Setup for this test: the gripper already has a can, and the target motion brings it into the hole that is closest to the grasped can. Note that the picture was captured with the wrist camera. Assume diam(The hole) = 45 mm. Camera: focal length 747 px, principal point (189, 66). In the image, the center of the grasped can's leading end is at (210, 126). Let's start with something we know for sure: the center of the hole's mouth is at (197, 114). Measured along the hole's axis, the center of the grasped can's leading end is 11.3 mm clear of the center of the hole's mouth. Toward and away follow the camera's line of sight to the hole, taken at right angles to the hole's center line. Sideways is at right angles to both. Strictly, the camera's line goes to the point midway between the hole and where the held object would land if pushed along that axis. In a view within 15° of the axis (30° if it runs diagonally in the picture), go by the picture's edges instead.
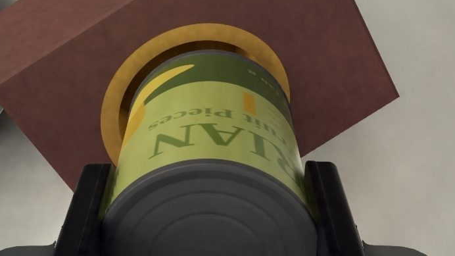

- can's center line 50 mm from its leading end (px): (208, 233)
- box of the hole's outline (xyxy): [118, 40, 273, 181]
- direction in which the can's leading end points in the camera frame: [0.03, -0.36, 0.93]
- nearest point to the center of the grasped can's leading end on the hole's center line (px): (208, 134)
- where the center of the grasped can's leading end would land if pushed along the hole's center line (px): (199, 106)
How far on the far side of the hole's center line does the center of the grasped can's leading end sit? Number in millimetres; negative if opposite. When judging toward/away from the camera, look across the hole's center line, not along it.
-2.0
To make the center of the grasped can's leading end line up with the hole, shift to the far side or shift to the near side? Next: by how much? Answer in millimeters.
far side, 2.0 mm
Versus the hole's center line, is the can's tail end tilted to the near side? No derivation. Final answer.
yes
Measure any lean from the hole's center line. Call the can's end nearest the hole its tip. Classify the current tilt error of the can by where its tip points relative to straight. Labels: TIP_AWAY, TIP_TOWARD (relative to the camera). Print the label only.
TIP_AWAY
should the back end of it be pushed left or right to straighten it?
right
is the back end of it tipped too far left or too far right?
left
